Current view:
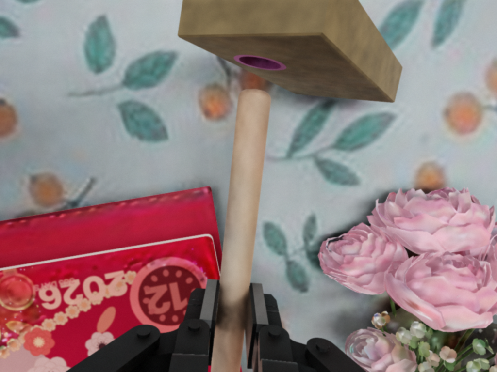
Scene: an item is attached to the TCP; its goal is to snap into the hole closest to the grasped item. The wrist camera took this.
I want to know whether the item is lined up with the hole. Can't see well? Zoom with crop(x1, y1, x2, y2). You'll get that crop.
crop(170, 20, 360, 210)
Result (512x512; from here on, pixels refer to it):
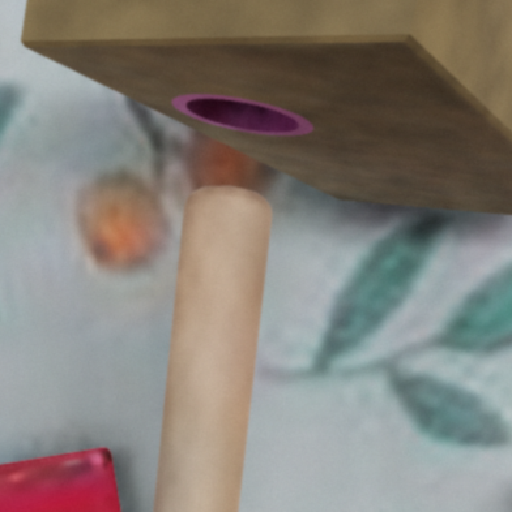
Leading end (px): [230, 185]
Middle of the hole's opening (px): [242, 116]
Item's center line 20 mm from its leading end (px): [218, 301]
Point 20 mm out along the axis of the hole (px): [220, 236]
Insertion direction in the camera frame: [0.18, -0.98, -0.13]
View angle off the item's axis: 82°
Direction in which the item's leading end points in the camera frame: [0.11, -0.98, -0.14]
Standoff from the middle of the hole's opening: 10.9 mm
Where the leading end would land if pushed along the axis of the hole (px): [242, 121]

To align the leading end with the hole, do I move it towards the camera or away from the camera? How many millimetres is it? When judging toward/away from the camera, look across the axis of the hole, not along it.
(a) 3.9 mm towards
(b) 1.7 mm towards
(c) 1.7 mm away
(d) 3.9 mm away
a

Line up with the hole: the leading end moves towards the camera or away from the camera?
Towards

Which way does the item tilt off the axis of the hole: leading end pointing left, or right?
Left

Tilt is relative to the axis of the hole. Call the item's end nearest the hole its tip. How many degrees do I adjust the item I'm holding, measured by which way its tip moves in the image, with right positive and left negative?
4°

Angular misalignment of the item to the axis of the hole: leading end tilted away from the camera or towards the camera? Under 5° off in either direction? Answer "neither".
neither

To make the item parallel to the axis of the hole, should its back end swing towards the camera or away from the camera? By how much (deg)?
1° towards
